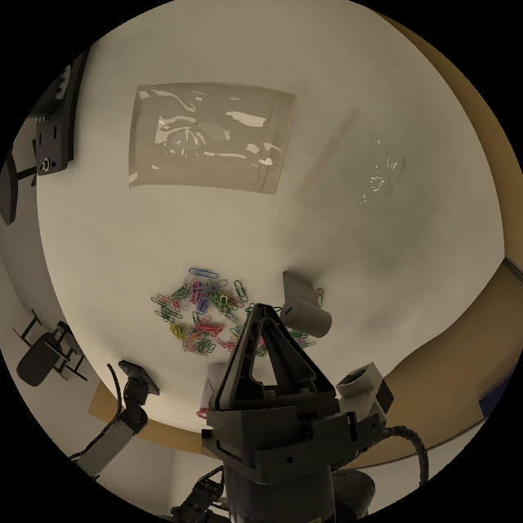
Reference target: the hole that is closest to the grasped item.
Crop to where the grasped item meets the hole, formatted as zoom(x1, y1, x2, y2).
zoom(250, 260, 350, 360)
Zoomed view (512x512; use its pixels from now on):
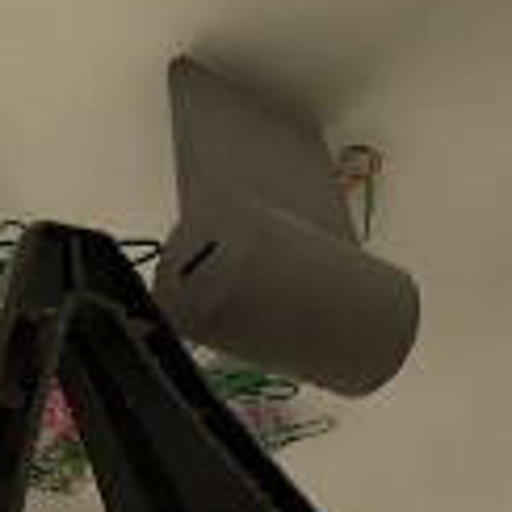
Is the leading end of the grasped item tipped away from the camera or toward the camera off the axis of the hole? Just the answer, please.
Away
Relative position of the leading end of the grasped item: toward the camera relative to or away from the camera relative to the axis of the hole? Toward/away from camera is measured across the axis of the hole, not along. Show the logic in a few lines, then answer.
Leading end at [158, 252], hole at [197, 259]
Gap along the axis ≈ 3.1 mm
Pushed straight in, it lands at [174, 259]
Its miss has a component of 21.5 px away from the camera
Scale that way ≈ 3.2 px/mm
Offset = 21.5 / 3.2 = 6.7 mm
Answer: Away
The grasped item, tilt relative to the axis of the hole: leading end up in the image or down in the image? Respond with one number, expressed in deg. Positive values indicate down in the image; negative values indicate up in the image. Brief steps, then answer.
Leading end at [158, 252]
20 mm back along its center line: [45, 255]
If it were straight, that would be at [47, 204]
The difference has a component of 47.1 px down in the image
At about 6.81 px/mm, that's 47.1 / 6.81 = 6.9 mm
Its rear end leans asin(6.9 / 20) = 20° that way, so its leading end points up in the image
Answer: -20
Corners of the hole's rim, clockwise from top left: [178, 271], [216, 236], [217, 247], [179, 282]
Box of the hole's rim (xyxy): [178, 236, 217, 282]
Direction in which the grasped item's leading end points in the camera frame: [0.86, 0.11, 0.50]
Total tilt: 23 deg
